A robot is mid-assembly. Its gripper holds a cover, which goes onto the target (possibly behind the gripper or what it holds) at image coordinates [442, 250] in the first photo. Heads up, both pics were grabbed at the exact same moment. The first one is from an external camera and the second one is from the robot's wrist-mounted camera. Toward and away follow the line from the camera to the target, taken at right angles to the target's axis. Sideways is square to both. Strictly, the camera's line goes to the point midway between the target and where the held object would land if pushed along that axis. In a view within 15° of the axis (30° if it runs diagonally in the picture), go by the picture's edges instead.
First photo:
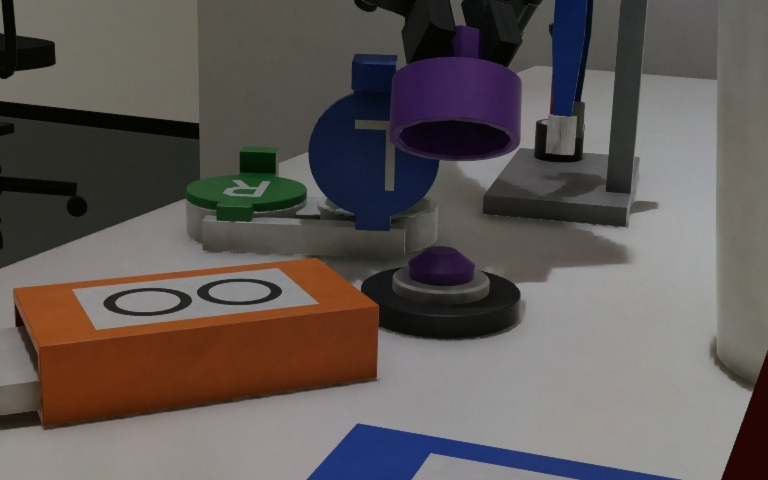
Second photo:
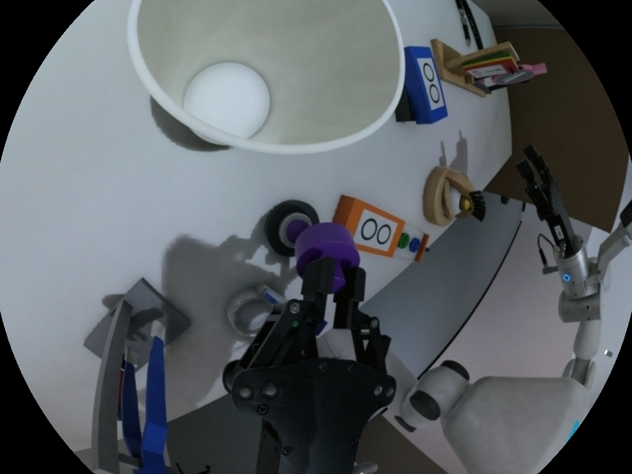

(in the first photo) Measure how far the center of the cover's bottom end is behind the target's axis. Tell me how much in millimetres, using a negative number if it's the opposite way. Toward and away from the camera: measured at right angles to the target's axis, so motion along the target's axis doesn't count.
-1
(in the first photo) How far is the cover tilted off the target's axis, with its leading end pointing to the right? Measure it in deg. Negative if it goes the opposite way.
0
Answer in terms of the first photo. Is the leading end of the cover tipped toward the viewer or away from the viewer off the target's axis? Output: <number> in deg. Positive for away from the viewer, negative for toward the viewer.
-30
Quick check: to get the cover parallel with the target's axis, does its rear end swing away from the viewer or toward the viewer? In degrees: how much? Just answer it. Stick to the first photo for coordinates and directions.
30 deg toward
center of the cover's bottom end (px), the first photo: (454, 140)
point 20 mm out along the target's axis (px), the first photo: (444, 184)
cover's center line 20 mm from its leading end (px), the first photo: (457, 76)
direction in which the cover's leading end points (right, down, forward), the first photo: [-0.06, 0.97, -0.25]
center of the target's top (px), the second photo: (301, 234)
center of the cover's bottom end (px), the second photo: (324, 246)
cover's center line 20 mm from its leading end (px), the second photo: (329, 268)
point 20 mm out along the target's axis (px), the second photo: (315, 242)
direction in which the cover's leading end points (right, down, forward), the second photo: [-0.11, -0.63, 0.77]
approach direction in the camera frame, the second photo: [-0.51, -0.30, 0.80]
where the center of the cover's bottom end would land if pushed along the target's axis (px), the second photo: (300, 231)
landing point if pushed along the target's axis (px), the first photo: (449, 251)
